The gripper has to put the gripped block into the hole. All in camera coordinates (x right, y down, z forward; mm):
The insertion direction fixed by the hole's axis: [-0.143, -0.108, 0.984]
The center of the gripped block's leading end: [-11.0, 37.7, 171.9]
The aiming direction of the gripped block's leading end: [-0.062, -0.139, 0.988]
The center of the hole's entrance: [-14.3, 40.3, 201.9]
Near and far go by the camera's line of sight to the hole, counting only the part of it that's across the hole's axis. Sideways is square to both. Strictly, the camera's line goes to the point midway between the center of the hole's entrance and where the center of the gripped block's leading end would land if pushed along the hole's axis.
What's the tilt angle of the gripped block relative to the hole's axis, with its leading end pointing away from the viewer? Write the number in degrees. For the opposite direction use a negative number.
-0.6
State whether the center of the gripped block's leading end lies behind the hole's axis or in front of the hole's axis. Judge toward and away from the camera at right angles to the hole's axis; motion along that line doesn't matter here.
In front
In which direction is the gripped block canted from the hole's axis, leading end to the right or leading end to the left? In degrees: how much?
4.9° right
